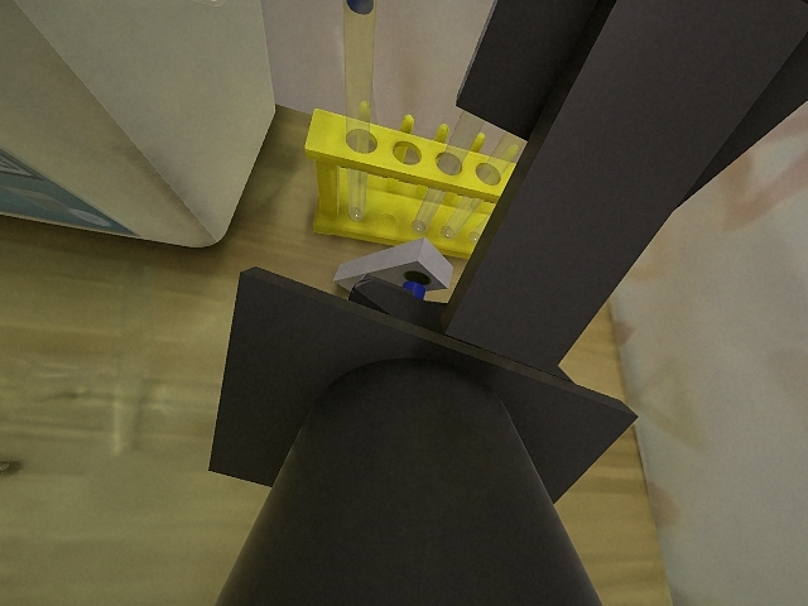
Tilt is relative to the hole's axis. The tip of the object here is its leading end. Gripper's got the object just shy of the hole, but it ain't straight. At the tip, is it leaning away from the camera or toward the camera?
Toward
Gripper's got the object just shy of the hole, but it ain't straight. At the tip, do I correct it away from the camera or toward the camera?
Away
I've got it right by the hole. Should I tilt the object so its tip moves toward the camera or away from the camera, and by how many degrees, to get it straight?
Tip away from the camera, 5.1°
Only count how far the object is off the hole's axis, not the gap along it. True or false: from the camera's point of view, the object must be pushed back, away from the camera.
False
